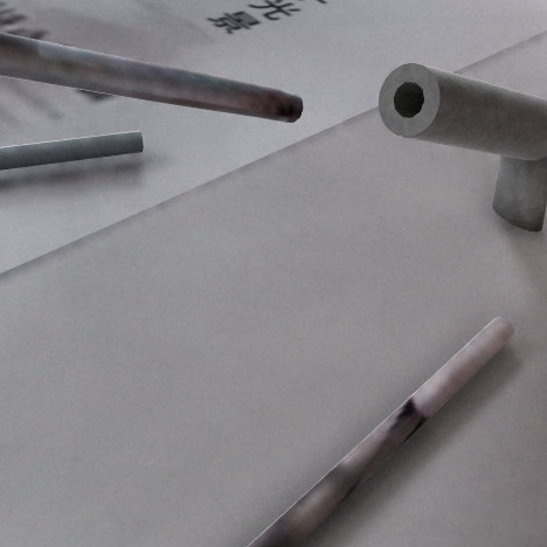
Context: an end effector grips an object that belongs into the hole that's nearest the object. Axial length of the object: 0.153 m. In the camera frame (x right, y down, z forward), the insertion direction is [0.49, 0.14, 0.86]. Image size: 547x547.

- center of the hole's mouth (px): [408, 99]
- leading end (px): [292, 108]
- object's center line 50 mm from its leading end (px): [25, 59]
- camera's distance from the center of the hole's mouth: 21.2 cm
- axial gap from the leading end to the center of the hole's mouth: 25 mm
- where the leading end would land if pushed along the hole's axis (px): [386, 126]
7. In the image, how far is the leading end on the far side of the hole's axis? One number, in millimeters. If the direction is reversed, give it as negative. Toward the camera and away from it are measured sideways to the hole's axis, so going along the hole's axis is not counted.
+3
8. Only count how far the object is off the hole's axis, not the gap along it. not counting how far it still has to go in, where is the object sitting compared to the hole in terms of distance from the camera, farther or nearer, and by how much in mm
farther, 3 mm
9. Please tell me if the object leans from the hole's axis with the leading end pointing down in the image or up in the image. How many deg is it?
0°
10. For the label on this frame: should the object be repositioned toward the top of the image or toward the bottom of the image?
Top
